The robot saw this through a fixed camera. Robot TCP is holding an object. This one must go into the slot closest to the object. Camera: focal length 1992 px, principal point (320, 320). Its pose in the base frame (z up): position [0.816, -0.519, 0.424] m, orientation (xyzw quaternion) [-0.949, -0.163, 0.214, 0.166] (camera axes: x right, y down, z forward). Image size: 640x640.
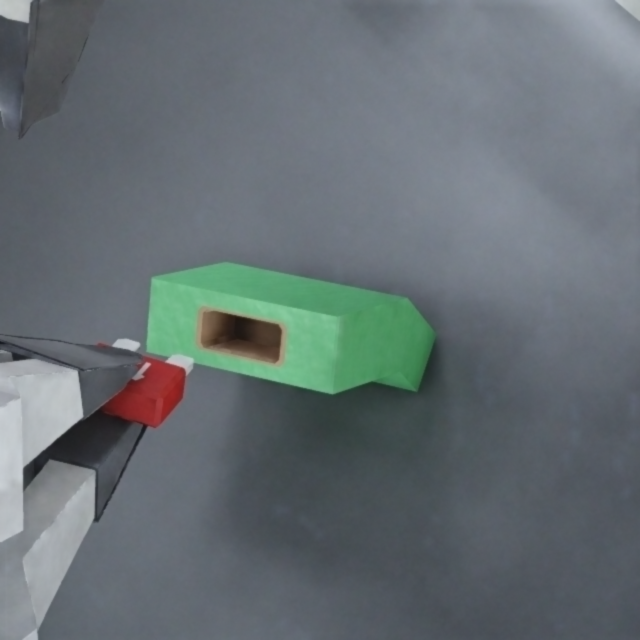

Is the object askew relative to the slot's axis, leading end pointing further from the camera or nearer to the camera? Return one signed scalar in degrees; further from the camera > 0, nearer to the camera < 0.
6
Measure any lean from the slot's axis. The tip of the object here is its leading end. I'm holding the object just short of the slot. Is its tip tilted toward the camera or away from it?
Away from the camera.
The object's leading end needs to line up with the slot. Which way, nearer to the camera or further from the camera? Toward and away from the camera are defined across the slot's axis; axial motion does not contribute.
further
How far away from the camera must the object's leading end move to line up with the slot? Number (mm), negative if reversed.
6.4
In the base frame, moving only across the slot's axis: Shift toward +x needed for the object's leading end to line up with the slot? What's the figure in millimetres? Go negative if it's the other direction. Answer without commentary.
-5.0
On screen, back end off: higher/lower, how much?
Lower, 18°
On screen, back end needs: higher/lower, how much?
Higher, 18°
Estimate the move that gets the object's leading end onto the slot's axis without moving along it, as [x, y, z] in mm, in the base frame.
[-5.0, -3.7, -2.3]
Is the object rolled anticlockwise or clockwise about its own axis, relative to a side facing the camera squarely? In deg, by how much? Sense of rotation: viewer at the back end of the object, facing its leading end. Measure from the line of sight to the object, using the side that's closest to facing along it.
anticlockwise, 30 degrees
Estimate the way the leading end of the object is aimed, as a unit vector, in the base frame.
[-0.22, 0.69, -0.69]
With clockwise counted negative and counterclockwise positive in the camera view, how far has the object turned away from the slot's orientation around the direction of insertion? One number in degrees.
-9°
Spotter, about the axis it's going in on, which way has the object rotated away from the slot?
Clockwise
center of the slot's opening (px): (240, 336)
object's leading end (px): (159, 349)
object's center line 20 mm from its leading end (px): (120, 391)
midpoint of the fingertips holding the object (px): (139, 389)
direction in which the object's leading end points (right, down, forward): [0.31, -0.41, 0.86]
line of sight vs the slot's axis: 33 degrees
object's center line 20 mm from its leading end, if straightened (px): (102, 364)
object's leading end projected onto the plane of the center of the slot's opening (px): (261, 322)
